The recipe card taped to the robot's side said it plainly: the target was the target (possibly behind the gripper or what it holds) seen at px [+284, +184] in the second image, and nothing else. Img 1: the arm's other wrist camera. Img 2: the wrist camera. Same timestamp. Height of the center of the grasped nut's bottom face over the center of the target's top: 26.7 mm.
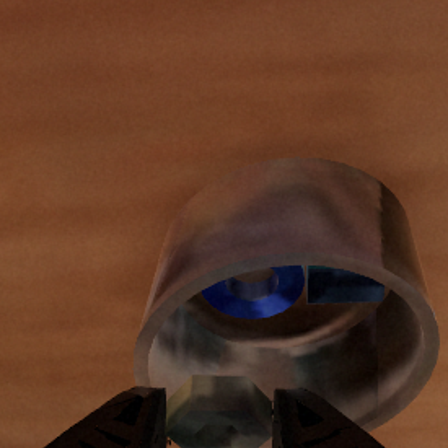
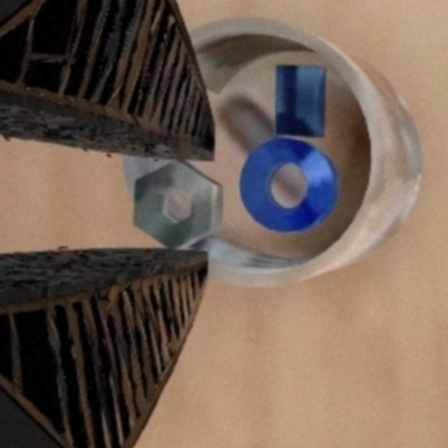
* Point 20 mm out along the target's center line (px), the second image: (238, 177)
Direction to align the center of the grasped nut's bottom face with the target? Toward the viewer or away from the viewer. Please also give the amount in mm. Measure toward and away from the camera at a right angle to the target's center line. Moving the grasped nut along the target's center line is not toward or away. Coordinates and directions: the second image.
Toward, 4.9 mm
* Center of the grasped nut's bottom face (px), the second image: (184, 205)
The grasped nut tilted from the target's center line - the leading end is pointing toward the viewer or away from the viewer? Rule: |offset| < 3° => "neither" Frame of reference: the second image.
Away
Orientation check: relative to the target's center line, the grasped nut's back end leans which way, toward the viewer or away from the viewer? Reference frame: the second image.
Toward
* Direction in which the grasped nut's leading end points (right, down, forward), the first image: [0.04, -0.71, 0.71]
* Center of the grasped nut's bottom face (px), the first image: (219, 401)
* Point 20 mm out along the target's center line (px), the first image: (256, 385)
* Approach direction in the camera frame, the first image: [0.02, -0.64, 0.77]
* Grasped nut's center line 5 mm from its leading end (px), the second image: (172, 204)
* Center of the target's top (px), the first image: (252, 282)
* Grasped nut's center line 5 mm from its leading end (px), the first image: (218, 435)
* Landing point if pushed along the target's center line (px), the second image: (253, 211)
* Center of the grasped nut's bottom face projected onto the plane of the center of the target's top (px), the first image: (219, 257)
